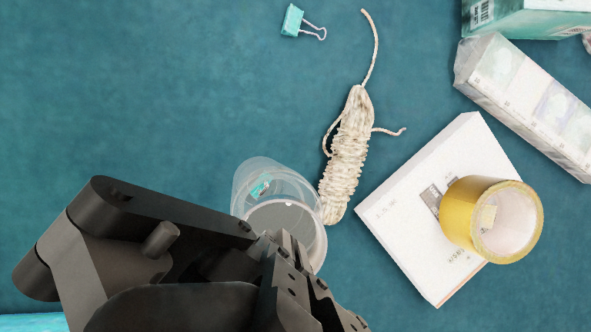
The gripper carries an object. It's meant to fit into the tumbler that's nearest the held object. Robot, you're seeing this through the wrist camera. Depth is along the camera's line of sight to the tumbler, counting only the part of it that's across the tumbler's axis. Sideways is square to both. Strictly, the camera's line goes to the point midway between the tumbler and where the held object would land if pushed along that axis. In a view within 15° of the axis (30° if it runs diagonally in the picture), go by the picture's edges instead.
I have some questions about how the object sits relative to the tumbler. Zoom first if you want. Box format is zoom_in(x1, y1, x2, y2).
zoom_in(190, 140, 330, 280)
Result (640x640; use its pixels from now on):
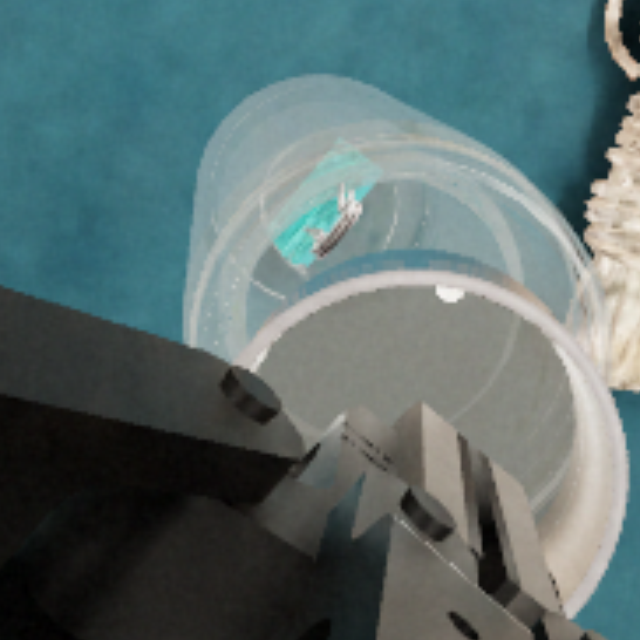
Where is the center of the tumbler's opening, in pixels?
(410,363)
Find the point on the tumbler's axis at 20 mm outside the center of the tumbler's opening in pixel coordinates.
(431,401)
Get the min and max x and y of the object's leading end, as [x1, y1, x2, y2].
[230, 248, 590, 598]
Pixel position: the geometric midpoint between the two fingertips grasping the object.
(408,530)
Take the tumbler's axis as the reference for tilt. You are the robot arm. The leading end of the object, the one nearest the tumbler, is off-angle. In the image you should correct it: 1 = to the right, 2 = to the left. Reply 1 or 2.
2
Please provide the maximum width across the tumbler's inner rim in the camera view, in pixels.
376
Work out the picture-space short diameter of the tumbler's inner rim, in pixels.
357
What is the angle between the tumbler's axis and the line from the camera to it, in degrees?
17
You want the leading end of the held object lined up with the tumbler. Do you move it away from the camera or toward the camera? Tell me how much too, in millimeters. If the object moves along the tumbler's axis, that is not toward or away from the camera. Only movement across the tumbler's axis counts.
1.7 mm toward
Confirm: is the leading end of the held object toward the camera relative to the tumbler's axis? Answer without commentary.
no
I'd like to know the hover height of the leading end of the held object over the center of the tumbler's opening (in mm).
19.6
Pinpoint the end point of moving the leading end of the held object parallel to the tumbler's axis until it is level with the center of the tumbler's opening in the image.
(393,385)
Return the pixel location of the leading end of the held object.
(411,425)
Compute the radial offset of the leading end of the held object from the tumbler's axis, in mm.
4.1
